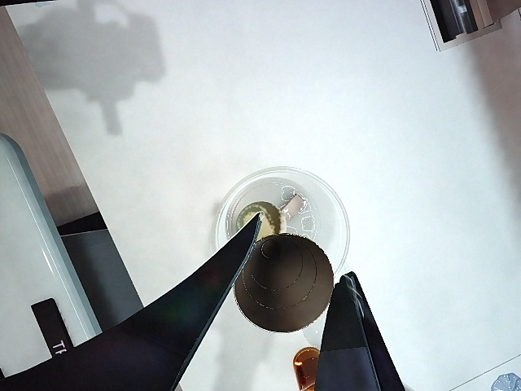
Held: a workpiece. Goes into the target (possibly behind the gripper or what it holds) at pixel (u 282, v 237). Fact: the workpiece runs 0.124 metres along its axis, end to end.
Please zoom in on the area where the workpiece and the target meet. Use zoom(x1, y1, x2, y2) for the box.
zoom(120, 90, 410, 380)
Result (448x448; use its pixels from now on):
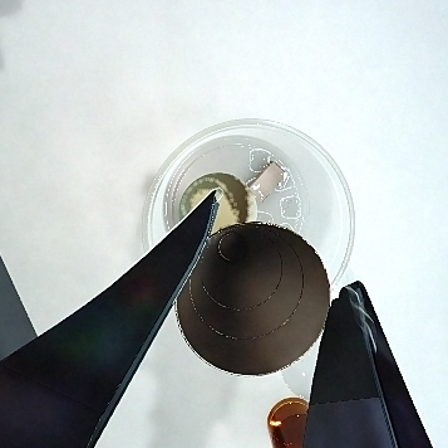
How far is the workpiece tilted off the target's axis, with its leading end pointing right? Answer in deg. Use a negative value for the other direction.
0
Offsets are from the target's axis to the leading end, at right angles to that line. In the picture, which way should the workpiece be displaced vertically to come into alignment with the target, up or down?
Down
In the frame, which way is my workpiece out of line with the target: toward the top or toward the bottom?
top
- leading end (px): (218, 212)
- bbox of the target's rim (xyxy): [148, 125, 350, 328]
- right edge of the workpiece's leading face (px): (256, 211)
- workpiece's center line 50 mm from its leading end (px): (226, 231)
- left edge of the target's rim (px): (147, 229)
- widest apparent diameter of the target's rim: 206 px
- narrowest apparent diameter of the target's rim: 200 px
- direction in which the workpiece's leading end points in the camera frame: [-0.08, -0.05, 1.00]
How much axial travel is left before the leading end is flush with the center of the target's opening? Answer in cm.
Can't tell exactly at this size: roughly 0.00 to 1.90 cm. A closer look would help.
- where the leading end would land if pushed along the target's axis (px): (217, 209)
